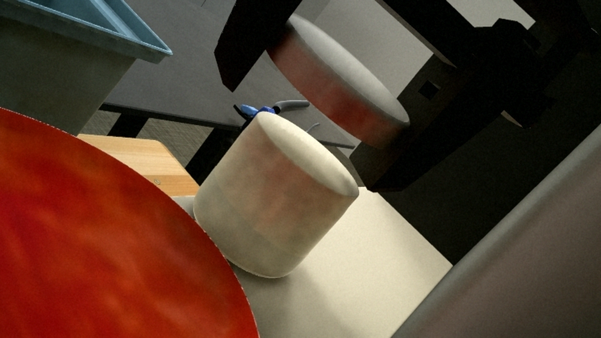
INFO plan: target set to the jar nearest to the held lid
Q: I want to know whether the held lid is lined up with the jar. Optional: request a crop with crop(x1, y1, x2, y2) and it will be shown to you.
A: crop(110, 0, 400, 290)
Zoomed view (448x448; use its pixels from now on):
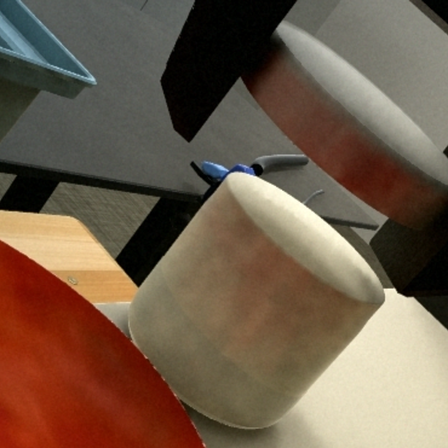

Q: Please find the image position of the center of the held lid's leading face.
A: (337, 140)

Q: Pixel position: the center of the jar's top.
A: (309, 235)

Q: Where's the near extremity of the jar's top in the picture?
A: (293, 258)

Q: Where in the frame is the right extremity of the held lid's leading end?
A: (432, 225)

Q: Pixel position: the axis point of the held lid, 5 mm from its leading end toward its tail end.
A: (356, 119)

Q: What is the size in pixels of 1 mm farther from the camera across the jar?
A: 1.2

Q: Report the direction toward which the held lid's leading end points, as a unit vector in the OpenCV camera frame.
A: [-0.63, 0.69, 0.36]

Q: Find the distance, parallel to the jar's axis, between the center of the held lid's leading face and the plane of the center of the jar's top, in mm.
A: 19 mm

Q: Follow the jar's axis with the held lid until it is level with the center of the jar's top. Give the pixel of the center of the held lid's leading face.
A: (272, 221)

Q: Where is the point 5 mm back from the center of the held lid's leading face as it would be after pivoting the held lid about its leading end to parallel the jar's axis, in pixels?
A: (355, 118)

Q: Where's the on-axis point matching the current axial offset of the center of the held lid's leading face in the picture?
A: (371, 160)

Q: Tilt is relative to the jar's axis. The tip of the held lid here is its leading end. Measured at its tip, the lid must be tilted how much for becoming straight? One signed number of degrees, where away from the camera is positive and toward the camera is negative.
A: -5.2°

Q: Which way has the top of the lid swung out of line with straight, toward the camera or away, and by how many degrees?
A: Toward the camera, 5.2°

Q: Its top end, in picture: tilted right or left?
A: right

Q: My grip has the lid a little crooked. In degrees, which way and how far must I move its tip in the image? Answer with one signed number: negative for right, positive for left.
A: -2.5°

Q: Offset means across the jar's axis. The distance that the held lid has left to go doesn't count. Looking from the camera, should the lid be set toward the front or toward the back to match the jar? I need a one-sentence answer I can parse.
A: It should be set toward the back.

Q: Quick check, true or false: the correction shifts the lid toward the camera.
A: False

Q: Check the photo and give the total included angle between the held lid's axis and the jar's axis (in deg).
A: 5.8
